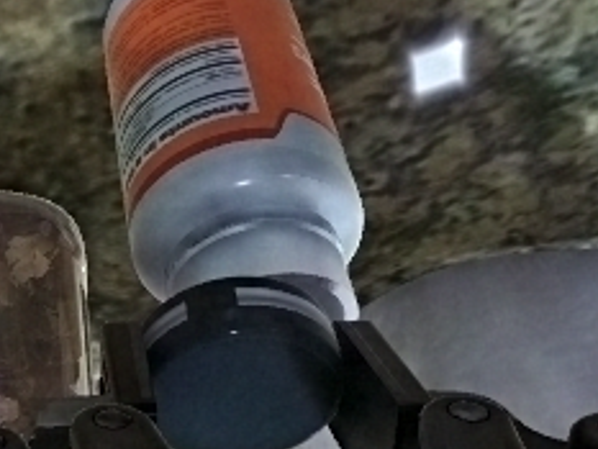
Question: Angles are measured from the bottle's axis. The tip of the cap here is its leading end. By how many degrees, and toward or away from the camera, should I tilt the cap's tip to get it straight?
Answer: 10 degrees, toward the camera.
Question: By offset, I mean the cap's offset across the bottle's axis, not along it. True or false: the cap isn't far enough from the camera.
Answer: True
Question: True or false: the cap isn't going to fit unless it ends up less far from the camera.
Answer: False
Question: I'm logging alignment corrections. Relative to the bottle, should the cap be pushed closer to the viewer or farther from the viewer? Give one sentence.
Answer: It should be pushed farther from the viewer.
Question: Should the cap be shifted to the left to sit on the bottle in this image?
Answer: No
